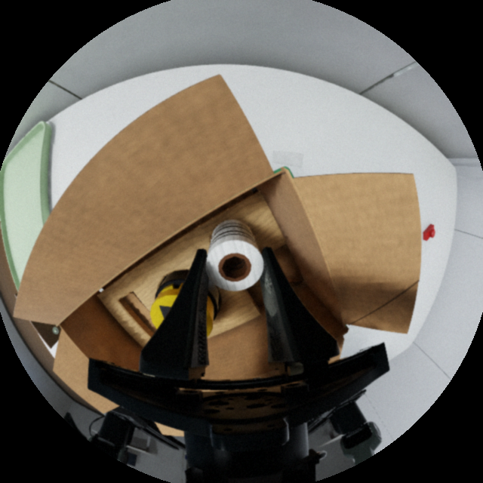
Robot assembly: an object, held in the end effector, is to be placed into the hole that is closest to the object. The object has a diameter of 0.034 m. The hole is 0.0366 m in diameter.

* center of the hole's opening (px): (231, 242)
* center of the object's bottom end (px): (232, 239)
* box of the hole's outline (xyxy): [210, 220, 253, 262]
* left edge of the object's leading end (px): (211, 240)
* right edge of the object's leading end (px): (253, 239)
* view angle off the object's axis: 21°
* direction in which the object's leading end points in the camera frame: [-0.08, -0.36, 0.93]

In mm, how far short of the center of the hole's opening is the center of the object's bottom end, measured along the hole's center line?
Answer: Hard to tell when looking along the axis: about 0 to 16 mm. A side view would help.
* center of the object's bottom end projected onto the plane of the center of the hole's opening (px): (232, 237)
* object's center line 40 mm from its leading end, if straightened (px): (234, 255)

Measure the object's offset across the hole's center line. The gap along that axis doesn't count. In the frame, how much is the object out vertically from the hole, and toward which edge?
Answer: 4.4 mm, toward the top edge

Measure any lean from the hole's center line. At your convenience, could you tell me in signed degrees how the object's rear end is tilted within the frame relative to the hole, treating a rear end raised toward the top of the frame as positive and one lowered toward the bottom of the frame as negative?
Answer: -7°

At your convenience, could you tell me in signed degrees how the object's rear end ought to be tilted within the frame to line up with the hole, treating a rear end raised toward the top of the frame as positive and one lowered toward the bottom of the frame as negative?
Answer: +7°
